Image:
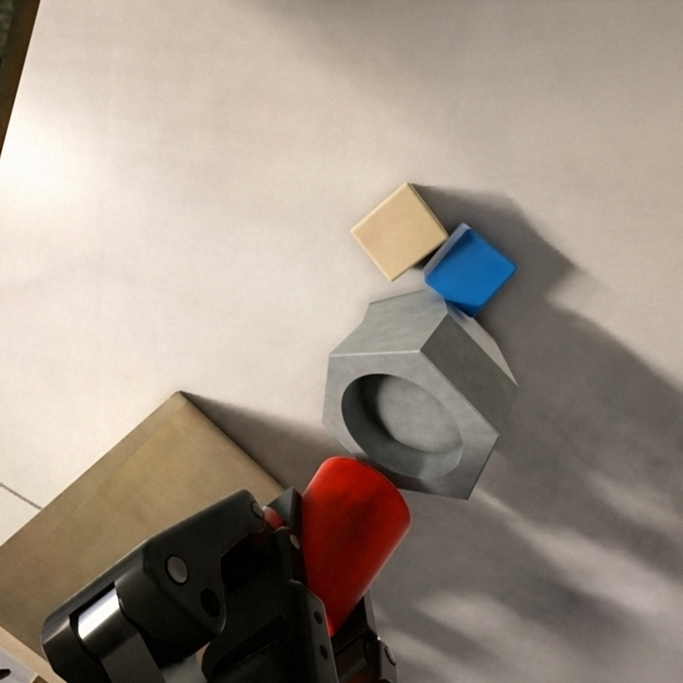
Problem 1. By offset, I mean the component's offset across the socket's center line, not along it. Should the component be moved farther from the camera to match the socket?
No

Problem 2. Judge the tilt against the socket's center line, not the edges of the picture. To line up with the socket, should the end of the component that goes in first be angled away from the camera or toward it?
away
